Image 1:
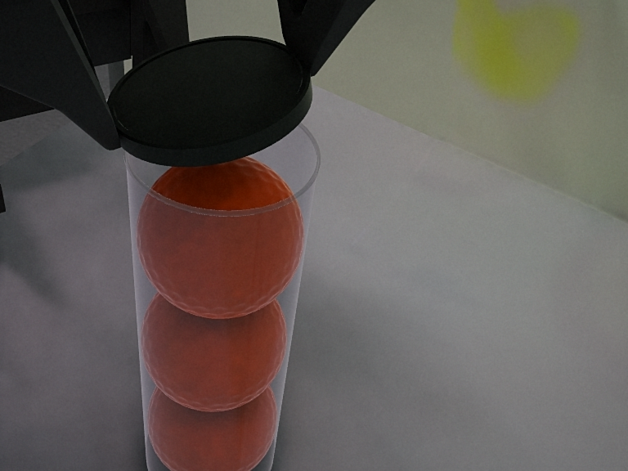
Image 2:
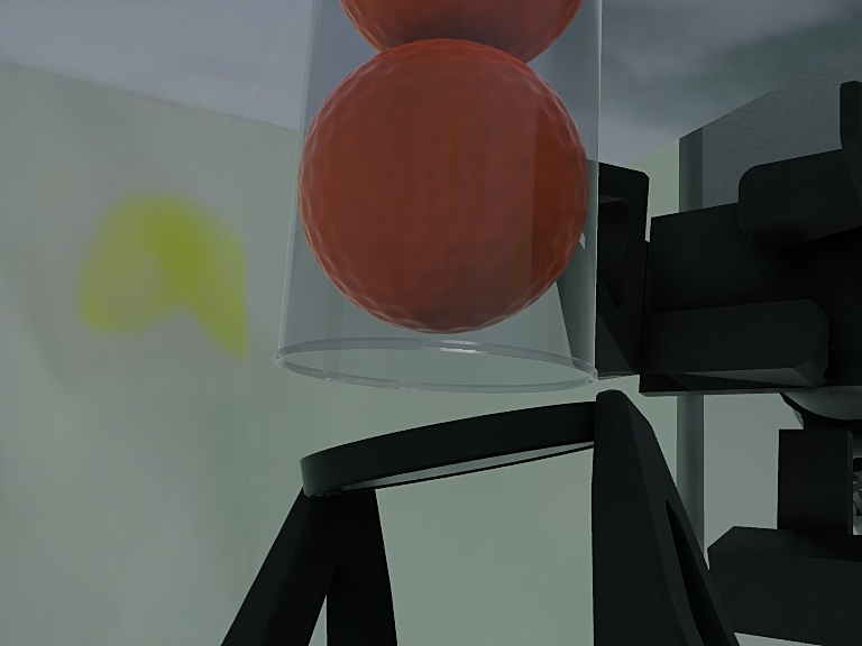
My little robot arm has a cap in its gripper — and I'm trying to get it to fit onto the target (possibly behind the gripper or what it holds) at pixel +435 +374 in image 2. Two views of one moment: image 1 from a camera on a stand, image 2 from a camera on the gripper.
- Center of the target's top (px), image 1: (223, 147)
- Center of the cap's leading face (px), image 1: (212, 104)
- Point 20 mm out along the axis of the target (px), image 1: (227, 73)
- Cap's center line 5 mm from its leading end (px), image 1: (207, 86)
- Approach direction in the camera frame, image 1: [-0.12, 0.73, 0.67]
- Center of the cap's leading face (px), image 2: (458, 434)
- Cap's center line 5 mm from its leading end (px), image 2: (464, 468)
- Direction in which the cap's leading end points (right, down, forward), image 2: [-0.17, -0.96, 0.21]
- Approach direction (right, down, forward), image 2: [0.06, -0.98, 0.19]
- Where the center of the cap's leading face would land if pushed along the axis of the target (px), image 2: (461, 380)
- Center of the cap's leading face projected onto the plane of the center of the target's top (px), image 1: (211, 133)
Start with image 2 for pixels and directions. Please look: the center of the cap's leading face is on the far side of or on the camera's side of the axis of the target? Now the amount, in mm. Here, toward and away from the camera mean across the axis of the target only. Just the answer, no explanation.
5.2 mm to the far side
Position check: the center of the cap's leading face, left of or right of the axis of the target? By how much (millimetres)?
3.9 mm right
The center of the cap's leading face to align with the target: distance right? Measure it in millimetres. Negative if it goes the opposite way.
-3.9
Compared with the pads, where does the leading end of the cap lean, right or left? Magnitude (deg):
1° left
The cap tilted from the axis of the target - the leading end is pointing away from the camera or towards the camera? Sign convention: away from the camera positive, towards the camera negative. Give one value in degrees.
1
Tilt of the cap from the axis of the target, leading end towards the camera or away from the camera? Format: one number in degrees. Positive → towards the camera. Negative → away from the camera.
-1
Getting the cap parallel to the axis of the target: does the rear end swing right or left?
Left
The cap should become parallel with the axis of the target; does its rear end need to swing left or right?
Left
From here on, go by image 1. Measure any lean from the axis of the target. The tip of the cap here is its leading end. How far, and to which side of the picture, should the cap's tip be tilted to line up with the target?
13° to the left
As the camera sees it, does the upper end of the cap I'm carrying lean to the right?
No
